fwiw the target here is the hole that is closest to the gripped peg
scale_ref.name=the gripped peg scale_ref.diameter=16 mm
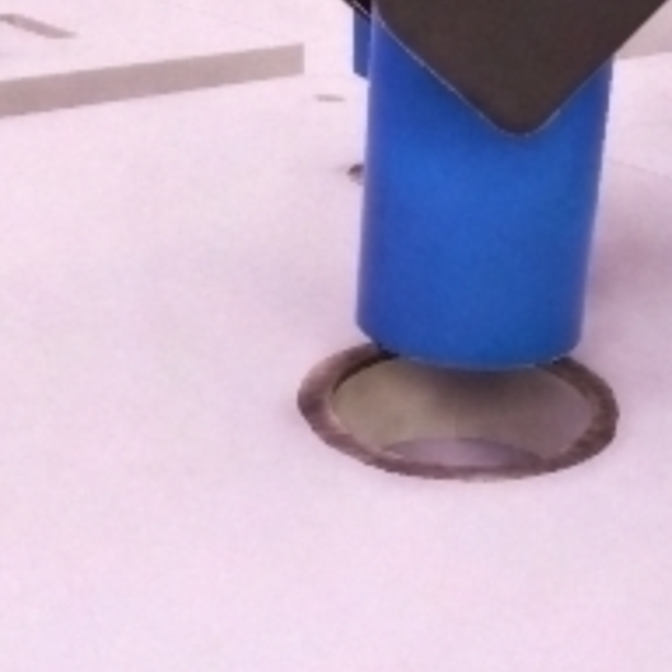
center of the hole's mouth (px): (463, 399)
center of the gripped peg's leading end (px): (469, 328)
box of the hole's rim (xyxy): [329, 343, 592, 466]
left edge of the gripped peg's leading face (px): (354, 319)
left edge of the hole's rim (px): (329, 392)
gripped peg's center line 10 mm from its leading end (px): (481, 192)
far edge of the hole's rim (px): (466, 343)
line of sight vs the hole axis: 63°
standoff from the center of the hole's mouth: 2.9 mm
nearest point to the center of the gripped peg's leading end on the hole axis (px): (465, 360)
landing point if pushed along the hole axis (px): (466, 365)
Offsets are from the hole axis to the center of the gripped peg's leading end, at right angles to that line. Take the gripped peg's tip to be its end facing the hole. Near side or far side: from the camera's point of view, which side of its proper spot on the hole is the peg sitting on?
Far side
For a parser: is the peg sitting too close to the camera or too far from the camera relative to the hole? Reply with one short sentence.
It is too far from the camera.
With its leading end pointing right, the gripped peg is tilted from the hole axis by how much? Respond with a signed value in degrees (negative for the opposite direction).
-2
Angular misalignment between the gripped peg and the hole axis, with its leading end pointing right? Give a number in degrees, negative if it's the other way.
-2
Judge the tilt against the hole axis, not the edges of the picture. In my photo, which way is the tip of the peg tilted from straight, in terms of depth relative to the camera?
Toward the camera
